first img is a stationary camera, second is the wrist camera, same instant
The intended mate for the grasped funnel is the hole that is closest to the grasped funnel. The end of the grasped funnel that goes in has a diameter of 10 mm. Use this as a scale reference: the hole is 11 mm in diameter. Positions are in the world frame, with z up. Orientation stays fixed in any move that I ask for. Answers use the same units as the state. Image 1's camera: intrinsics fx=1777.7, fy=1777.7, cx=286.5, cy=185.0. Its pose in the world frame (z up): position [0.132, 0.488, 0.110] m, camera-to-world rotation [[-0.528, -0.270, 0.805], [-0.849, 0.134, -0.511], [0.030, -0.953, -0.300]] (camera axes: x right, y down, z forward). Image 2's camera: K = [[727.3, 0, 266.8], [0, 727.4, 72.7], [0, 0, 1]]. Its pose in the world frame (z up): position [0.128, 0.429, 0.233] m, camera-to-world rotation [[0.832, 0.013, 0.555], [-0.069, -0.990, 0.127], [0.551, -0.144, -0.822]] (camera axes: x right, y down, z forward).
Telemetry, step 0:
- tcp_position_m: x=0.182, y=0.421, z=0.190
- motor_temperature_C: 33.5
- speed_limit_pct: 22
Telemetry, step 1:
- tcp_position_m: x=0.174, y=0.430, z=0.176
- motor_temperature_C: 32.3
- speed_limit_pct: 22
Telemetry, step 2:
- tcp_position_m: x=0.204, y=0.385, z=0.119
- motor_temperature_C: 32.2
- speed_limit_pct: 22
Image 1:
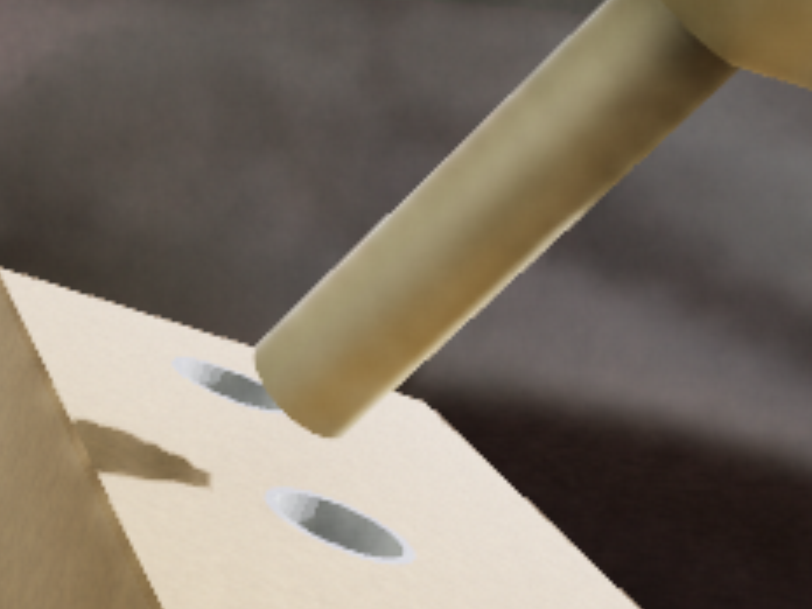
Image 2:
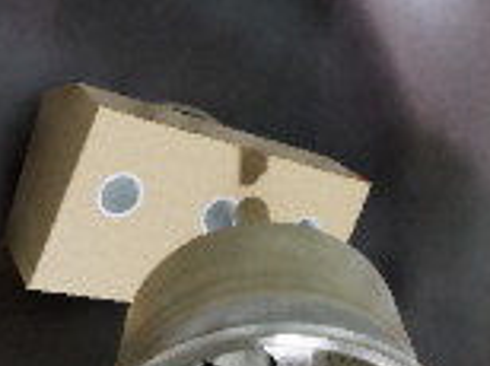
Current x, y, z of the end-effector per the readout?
x=0.204, y=0.385, z=0.119
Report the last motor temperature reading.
32.2 C
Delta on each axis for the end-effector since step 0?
x=0.022, y=-0.036, z=-0.071
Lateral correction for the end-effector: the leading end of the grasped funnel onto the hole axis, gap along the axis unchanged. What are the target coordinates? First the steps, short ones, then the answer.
Now at x=0.204, y=0.385, z=0.119
Move by x=-0.005, y=-0.004, z=-0.002
x: 0.204 - 0.005 = 0.199
y: 0.385 - 0.004 = 0.381
z: 0.119 - 0.002 = 0.117
Final answer: x=0.199, y=0.381, z=0.117
